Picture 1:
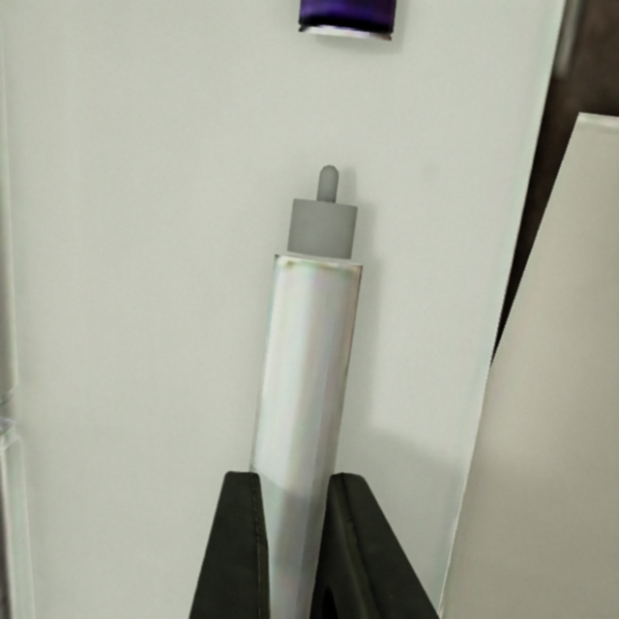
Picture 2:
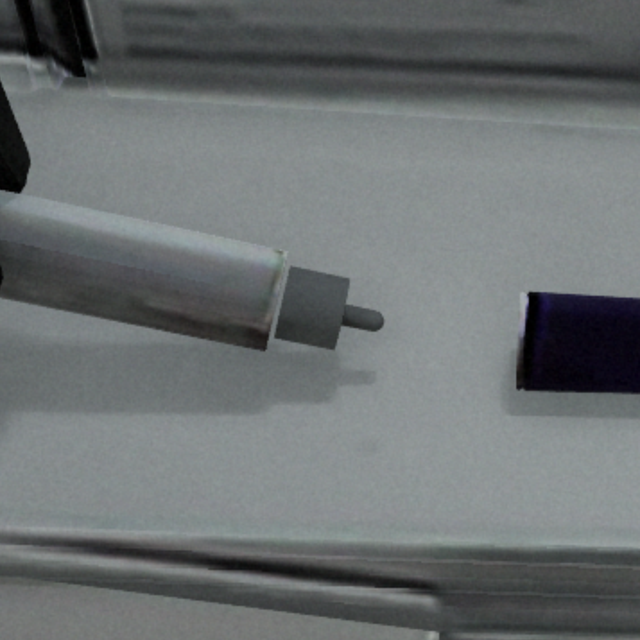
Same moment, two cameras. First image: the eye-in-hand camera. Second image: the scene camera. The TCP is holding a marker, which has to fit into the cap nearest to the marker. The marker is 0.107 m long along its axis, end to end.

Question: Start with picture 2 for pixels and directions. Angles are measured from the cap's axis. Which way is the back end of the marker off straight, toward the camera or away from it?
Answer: Toward the camera, by 11°.
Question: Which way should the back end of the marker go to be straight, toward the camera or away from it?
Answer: Away from the camera, by 11°.
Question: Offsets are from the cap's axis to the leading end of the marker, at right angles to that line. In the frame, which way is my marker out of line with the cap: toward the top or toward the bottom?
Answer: top
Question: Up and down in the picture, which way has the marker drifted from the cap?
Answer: Up
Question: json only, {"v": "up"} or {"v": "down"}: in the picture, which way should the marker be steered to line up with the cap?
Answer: {"v": "down"}
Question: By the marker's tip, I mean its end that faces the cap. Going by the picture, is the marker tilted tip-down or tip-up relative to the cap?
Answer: tip-down
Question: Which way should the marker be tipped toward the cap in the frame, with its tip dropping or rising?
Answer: rising
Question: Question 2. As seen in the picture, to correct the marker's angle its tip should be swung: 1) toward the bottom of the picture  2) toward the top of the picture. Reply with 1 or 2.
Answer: 2
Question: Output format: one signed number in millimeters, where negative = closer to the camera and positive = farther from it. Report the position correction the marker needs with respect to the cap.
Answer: 2.0
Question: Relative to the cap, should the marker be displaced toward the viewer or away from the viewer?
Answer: Away from the viewer
